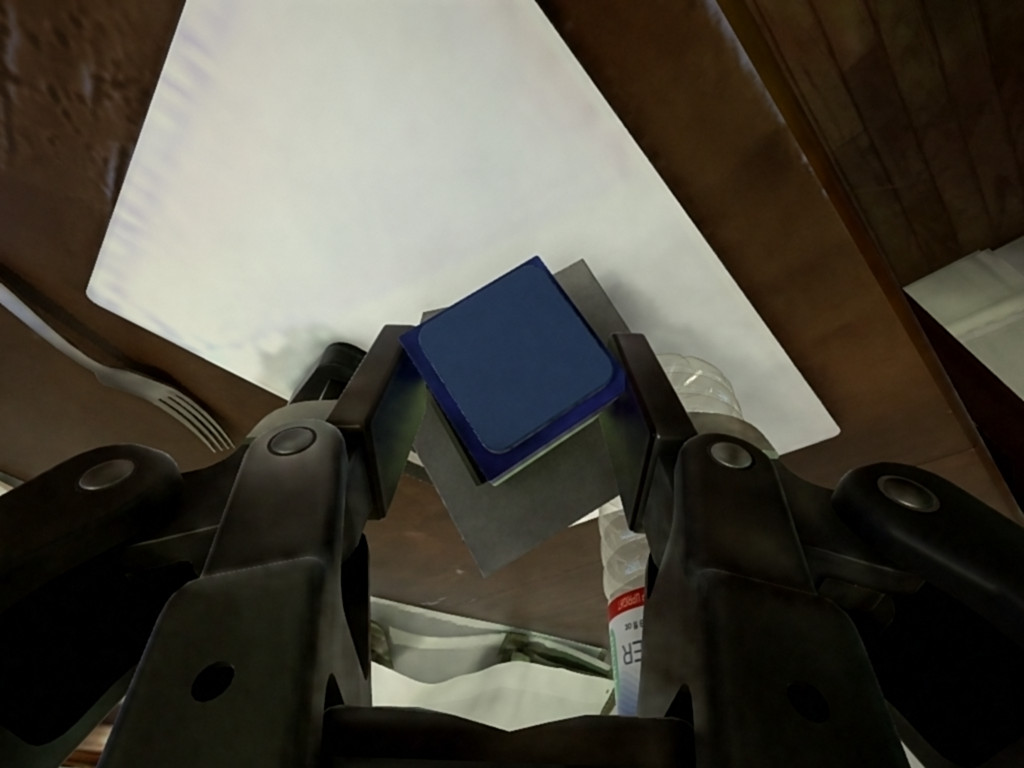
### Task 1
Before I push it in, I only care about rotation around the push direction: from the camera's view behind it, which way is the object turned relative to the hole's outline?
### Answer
Counterclockwise

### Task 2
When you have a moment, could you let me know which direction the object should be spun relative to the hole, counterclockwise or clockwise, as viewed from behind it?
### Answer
Clockwise

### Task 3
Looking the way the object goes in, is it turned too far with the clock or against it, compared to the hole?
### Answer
Against it

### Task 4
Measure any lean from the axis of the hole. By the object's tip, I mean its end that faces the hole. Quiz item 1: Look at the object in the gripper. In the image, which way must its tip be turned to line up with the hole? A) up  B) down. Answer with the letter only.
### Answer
A

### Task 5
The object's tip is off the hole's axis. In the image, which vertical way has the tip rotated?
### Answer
Down

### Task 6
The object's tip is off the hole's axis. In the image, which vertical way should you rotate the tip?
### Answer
Up

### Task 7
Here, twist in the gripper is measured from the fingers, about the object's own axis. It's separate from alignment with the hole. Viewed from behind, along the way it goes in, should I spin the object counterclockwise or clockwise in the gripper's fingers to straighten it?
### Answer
clockwise

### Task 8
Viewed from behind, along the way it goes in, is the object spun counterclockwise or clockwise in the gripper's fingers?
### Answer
counterclockwise

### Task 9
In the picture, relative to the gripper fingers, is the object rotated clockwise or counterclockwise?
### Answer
It's rotated counterclockwise.

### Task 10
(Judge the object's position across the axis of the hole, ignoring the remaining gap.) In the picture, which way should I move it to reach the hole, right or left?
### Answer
left

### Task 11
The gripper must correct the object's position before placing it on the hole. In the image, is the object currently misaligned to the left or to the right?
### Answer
To the right
